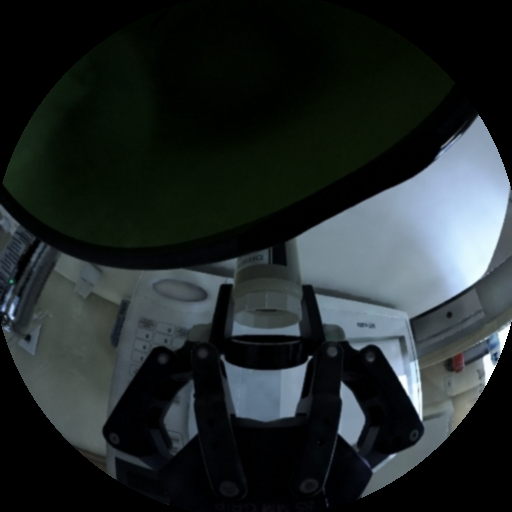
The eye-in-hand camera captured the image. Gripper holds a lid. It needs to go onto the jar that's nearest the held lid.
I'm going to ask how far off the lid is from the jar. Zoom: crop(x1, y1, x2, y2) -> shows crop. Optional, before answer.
crop(210, 260, 330, 380)
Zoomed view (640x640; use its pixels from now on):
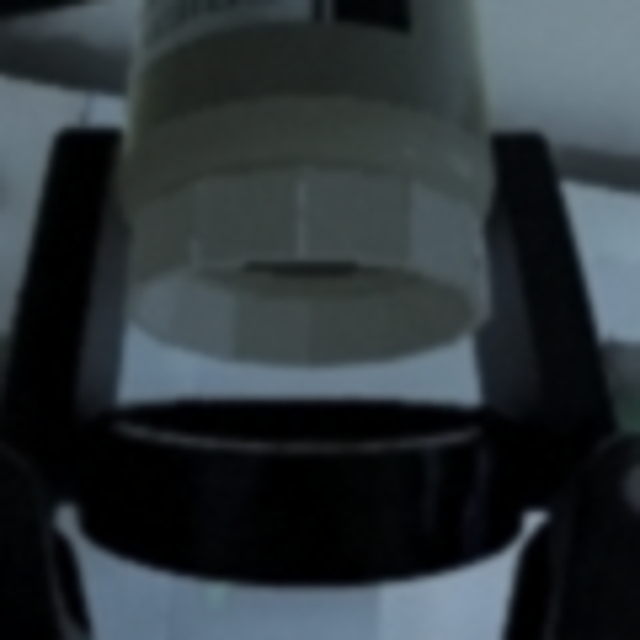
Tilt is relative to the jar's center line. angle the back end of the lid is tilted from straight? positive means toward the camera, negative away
-19°
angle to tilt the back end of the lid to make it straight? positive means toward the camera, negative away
+19°
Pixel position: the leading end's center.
[302, 418]
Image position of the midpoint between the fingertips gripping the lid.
[299, 168]
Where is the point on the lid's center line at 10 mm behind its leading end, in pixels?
[300, 512]
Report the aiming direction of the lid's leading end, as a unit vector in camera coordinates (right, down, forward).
[0.02, -0.95, 0.32]
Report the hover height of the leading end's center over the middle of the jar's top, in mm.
10.7 mm
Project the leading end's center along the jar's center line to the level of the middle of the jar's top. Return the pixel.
[305, 319]
